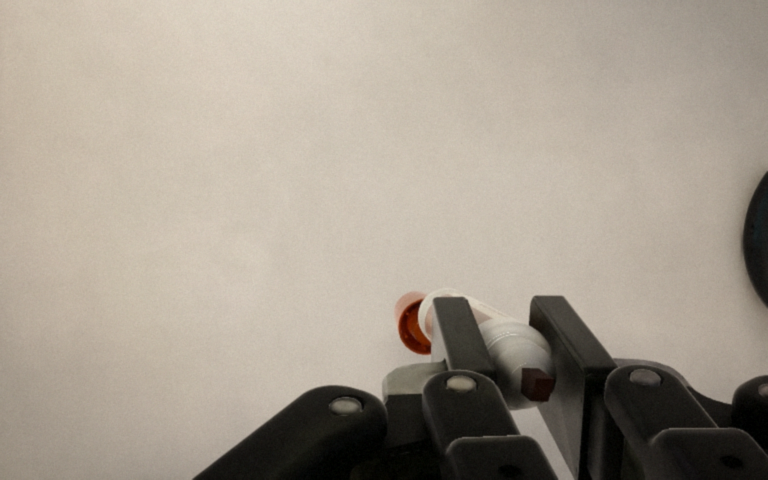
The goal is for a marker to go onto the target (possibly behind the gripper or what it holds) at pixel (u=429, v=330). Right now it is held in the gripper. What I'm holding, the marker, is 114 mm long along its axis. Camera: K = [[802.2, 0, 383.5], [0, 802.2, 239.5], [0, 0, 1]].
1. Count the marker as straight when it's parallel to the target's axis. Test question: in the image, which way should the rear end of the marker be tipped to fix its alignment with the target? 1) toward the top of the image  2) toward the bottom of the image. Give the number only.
2

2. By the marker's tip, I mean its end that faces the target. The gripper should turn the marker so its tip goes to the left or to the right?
So the tip goes to the left.

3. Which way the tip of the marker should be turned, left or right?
It should be turned to the left.

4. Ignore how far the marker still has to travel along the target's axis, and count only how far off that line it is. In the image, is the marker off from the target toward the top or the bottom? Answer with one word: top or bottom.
top

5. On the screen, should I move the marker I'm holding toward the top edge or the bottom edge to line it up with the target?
bottom

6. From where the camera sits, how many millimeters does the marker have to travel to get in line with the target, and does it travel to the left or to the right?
4.7 mm, to the left
